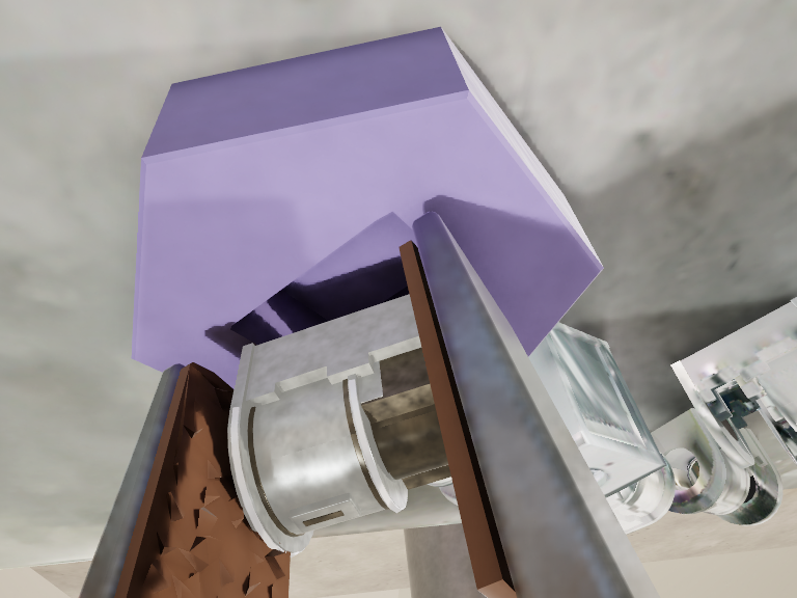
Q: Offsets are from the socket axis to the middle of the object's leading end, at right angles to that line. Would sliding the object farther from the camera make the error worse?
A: Yes
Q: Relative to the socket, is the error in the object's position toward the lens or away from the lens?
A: Away from the lens
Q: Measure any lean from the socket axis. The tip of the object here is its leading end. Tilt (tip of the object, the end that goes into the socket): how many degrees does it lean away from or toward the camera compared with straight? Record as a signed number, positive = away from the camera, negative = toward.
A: 10.9°
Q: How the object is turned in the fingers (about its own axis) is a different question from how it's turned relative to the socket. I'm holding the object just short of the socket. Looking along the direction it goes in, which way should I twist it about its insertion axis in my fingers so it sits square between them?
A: Counterclockwise
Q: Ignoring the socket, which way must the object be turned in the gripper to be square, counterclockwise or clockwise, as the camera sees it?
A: It must be turned counterclockwise in the gripper.
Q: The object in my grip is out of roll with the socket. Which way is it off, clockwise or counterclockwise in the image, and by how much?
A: Clockwise, by 21.9°.
